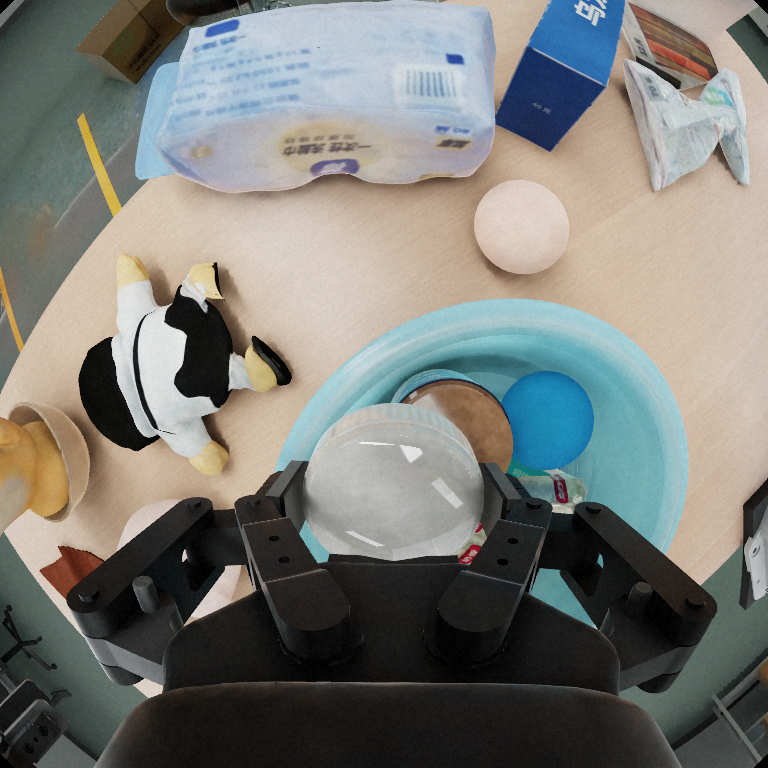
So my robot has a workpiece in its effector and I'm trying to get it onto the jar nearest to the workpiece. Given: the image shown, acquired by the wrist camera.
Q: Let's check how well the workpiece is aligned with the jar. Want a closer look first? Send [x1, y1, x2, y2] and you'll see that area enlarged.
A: [160, 250, 560, 650]
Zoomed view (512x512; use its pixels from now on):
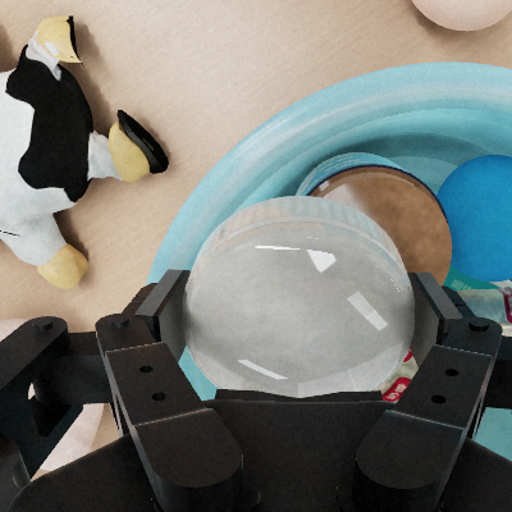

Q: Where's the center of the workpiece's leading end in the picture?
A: (298, 294)

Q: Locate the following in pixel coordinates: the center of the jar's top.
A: (374, 257)

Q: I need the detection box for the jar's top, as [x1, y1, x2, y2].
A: [294, 176, 452, 329]

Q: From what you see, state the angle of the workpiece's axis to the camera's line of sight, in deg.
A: 34.1°

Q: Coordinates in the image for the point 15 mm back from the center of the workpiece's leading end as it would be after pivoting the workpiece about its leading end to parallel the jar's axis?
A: (298, 314)

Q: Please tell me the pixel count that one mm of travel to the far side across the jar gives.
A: 2.4

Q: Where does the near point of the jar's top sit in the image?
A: (359, 178)

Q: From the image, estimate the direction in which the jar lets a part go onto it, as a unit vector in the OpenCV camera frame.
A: [0.04, -0.14, 0.99]

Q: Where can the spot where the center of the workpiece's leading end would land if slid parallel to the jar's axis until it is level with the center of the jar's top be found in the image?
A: (299, 265)

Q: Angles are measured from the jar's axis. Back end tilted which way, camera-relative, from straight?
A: Away from the camera.

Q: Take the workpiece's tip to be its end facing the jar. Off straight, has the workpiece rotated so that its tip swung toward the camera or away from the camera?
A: Toward the camera

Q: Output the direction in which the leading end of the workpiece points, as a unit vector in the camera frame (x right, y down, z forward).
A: [0.02, -0.33, 0.94]

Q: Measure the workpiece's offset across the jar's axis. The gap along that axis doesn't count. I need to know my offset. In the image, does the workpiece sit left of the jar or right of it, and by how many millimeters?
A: Left of it, 29 mm

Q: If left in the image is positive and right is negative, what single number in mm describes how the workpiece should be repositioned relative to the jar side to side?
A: -29 mm

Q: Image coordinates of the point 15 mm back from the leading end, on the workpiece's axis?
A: (298, 322)
